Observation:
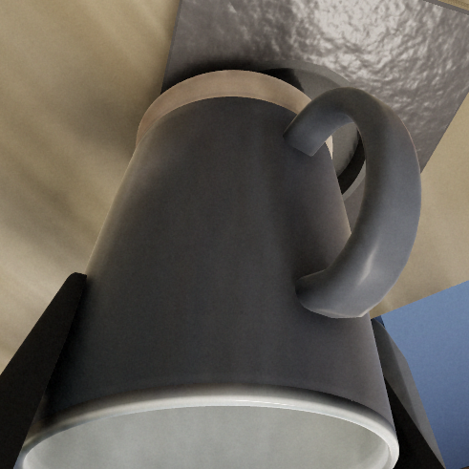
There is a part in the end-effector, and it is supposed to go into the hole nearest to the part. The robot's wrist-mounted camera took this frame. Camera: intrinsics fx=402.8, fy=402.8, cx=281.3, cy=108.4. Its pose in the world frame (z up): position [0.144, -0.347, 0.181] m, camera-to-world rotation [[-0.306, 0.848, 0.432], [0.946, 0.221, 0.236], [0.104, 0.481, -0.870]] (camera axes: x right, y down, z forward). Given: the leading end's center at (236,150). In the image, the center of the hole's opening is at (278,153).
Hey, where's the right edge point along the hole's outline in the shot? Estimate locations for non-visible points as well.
(369,144)
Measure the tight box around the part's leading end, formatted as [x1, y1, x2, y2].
[140, 68, 329, 212]
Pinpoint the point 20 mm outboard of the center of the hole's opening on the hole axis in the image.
(283,182)
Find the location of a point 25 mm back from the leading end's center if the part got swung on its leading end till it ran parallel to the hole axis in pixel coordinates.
(236,188)
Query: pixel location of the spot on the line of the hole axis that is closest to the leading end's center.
(280,162)
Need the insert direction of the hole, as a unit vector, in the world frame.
[0.00, 0.00, -1.00]
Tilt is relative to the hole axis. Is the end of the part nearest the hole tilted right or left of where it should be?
right
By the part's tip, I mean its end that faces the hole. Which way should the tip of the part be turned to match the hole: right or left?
Left
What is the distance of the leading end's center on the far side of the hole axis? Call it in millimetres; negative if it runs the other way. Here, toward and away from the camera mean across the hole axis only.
-8.6
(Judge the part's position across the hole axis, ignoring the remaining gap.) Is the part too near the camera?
Yes
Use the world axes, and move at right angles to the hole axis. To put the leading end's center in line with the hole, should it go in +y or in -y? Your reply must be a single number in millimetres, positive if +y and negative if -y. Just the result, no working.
20.3
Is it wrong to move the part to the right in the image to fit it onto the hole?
No
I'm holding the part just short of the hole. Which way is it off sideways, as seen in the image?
Left.
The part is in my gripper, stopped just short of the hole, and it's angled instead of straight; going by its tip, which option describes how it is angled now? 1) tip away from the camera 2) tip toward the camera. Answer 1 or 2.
2
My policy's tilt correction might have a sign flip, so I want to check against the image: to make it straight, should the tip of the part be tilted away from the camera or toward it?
The tip should be tilted away from the camera.
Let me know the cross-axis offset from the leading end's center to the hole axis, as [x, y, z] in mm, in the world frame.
[1.5, 20.3, 0.0]
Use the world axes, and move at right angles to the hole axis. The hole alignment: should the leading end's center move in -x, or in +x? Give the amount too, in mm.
1.5 mm +x
